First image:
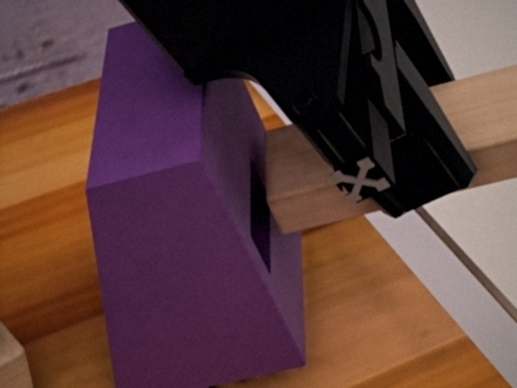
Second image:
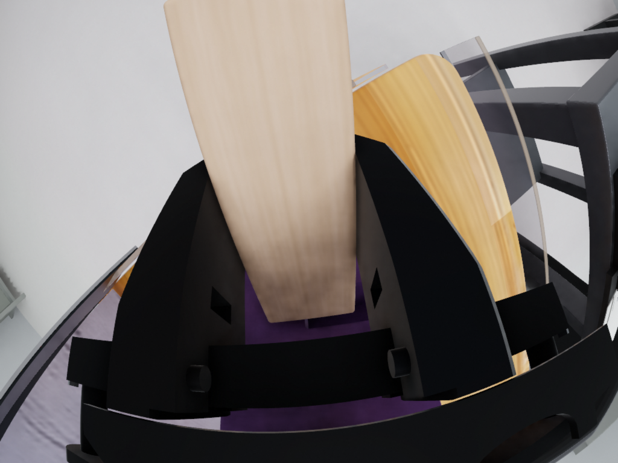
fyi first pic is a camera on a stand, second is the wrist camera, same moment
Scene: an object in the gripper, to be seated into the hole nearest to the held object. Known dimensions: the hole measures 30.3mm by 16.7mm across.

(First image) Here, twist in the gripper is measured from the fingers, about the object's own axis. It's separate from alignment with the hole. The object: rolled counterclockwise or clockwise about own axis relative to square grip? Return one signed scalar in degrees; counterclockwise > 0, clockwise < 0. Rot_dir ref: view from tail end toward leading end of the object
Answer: 1
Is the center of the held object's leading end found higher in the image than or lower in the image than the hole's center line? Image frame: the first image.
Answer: Higher
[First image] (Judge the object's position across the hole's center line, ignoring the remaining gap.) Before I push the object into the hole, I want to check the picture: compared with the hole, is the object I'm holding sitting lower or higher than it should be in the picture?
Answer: higher
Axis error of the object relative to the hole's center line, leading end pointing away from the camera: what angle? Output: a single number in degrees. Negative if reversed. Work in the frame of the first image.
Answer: -1
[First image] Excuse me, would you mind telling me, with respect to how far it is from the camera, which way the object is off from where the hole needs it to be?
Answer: Too far from the camera
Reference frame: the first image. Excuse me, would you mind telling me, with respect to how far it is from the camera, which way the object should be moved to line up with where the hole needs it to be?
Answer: Nearer the camera
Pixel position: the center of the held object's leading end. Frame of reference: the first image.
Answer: (272, 182)
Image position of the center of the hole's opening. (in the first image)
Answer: (260, 215)
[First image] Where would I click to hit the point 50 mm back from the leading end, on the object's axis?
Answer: (446, 137)
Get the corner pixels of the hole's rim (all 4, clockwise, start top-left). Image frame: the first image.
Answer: (250, 157), (269, 197), (270, 276), (250, 235)
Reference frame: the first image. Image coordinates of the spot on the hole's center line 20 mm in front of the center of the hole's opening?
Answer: (330, 198)
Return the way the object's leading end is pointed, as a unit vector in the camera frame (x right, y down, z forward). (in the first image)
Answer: [-0.95, 0.24, 0.22]
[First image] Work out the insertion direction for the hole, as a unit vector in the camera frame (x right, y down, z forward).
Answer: [-0.95, 0.24, 0.23]
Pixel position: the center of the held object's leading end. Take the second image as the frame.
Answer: (309, 301)
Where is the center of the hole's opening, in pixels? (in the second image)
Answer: (346, 302)
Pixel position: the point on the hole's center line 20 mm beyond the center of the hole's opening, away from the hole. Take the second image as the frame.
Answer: (346, 265)
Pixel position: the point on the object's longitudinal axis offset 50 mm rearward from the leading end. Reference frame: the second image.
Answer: (284, 168)
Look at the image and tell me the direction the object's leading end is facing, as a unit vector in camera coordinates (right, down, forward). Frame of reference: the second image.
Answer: [0.11, 0.75, 0.65]
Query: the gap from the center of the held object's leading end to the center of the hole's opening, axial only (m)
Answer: 0.0034 m
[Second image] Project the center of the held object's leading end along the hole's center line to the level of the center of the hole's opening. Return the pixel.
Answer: (310, 306)
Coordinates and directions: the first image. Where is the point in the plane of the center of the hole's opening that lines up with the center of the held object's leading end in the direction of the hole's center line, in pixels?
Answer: (260, 185)
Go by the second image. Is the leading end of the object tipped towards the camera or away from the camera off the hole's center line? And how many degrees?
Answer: 0 deg
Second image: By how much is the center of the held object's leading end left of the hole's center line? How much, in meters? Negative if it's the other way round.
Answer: 0.0126
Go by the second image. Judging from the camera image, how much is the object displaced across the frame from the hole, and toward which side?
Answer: 12.6 mm toward the left
